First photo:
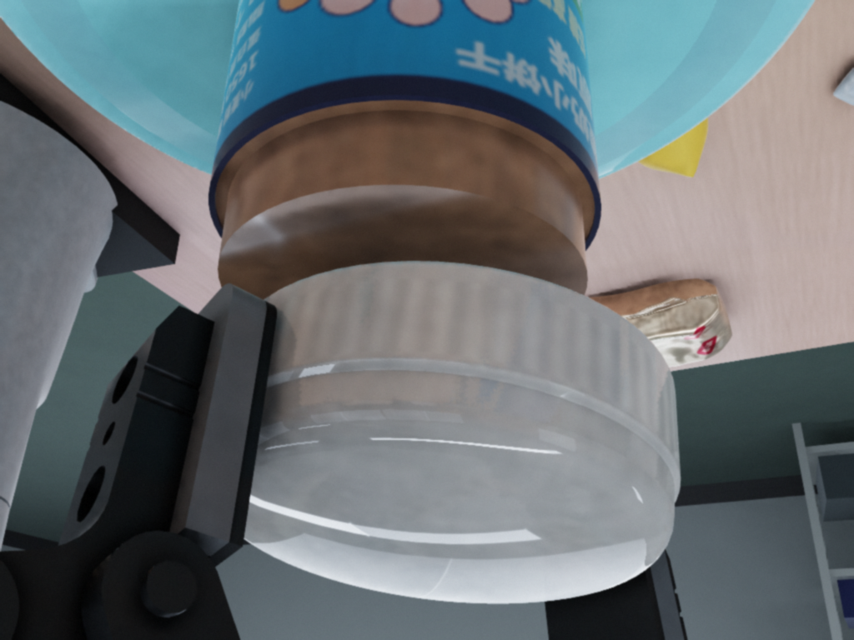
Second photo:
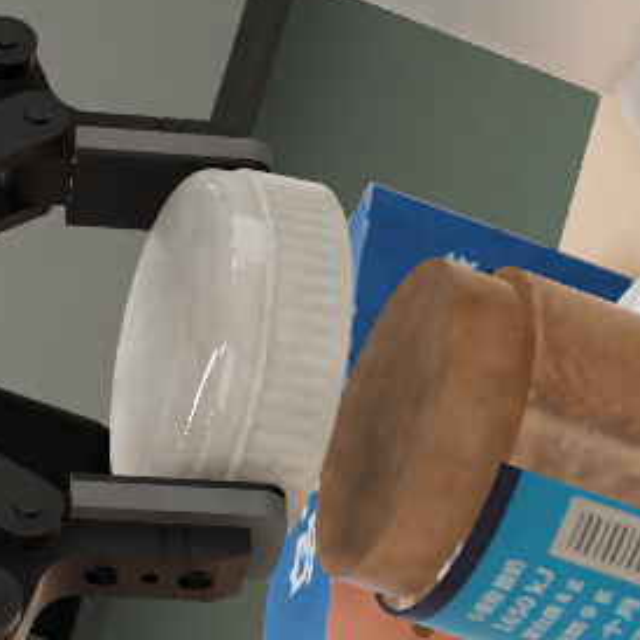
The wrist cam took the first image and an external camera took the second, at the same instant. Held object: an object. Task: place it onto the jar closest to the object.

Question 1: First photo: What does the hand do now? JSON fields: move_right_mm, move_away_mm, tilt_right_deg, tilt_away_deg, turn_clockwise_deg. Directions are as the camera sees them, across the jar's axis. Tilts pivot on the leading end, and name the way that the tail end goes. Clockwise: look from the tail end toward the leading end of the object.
{"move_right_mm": -7.8, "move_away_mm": -0.2, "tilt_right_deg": 6, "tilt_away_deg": 8, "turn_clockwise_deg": 0}
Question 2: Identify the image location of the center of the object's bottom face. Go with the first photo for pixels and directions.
[448, 394]
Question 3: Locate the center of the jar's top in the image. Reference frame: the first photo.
[403, 291]
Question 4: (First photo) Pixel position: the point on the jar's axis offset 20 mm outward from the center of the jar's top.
[400, 401]
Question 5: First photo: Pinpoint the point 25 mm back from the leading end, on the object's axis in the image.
[431, 545]
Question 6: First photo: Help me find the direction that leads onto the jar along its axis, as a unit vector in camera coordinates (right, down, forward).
[0.02, -0.90, 0.44]
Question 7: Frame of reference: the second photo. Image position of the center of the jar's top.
[383, 415]
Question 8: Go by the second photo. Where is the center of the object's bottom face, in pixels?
[285, 369]
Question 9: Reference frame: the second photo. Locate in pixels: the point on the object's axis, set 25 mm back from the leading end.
[155, 347]
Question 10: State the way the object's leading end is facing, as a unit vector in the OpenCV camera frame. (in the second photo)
[0.93, 0.18, 0.32]
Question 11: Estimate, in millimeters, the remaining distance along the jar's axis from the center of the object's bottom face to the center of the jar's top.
18.5 mm
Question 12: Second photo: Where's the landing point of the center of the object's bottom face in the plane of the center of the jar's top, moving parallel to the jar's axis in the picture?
[376, 401]
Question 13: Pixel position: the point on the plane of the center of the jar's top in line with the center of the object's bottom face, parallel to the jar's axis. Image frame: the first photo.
[448, 292]
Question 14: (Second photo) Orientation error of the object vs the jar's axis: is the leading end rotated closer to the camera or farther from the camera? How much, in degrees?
farther, 4°
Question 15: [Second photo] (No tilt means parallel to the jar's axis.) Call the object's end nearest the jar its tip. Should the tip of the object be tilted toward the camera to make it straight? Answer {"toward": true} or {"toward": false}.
{"toward": true}
